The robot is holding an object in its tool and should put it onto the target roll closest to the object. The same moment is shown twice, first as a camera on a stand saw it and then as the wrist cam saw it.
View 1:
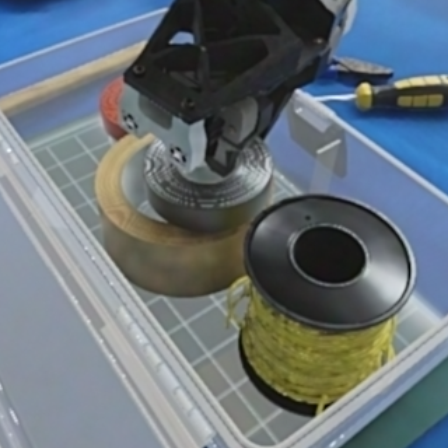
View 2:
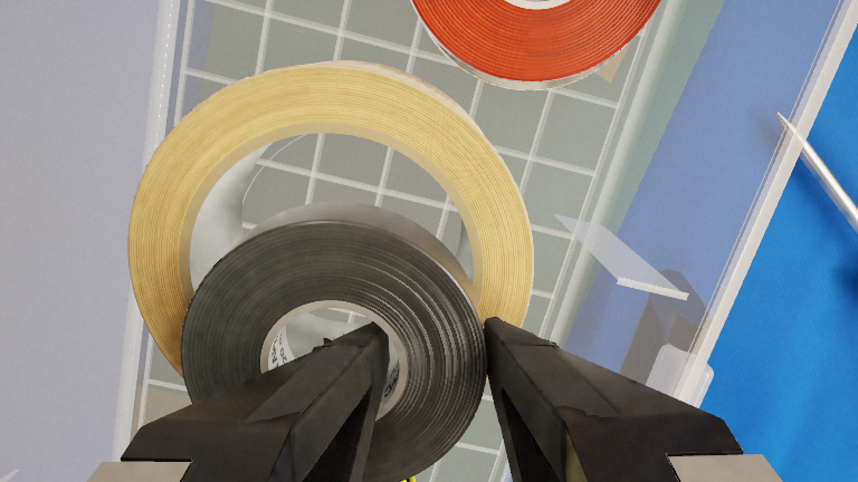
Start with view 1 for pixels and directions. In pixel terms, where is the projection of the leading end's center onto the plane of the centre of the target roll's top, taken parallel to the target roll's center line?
(208, 186)

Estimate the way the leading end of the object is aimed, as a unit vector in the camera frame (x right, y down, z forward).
[0.02, 0.75, 0.66]

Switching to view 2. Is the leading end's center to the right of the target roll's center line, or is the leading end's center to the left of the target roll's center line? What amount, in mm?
Right, 8 mm

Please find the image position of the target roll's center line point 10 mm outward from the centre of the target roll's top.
(327, 289)

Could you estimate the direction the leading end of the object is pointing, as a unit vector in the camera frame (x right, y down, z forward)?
[0.00, -0.30, 0.95]

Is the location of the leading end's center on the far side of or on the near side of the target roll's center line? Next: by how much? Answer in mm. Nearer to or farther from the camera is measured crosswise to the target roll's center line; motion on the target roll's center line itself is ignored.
Far side, 15 mm

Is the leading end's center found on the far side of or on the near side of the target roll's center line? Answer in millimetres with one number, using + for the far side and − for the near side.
15

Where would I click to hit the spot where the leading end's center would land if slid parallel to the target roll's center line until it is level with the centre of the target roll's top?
(345, 330)

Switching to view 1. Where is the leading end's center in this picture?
(208, 184)

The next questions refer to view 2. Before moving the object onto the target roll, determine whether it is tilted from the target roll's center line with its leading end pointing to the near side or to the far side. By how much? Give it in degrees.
0°

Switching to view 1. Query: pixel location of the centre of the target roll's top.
(184, 176)

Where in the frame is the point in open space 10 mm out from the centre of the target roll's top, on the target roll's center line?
(184, 164)

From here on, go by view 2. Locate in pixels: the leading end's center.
(344, 333)

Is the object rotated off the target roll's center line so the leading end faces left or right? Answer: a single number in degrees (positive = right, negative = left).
1

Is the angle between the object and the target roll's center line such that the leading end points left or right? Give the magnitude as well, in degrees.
Right, 1°

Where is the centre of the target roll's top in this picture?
(332, 274)

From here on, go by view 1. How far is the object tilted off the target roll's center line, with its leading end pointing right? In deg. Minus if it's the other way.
1
